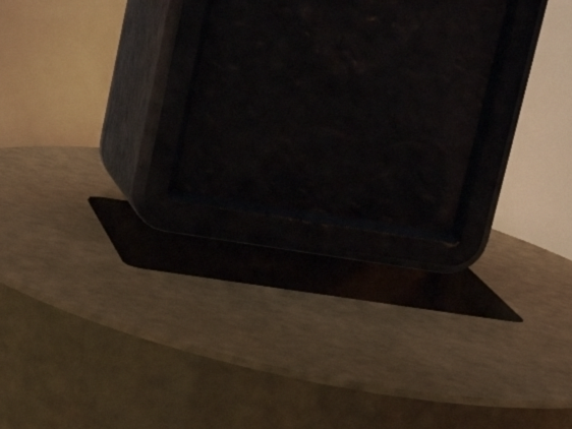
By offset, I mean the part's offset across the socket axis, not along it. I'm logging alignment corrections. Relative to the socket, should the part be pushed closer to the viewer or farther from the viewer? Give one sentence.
It should be pushed closer to the viewer.
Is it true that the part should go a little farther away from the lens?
No
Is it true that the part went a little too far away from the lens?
Yes
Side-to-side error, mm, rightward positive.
-3.3 mm
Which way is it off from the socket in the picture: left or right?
Left
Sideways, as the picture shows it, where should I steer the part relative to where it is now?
Further right
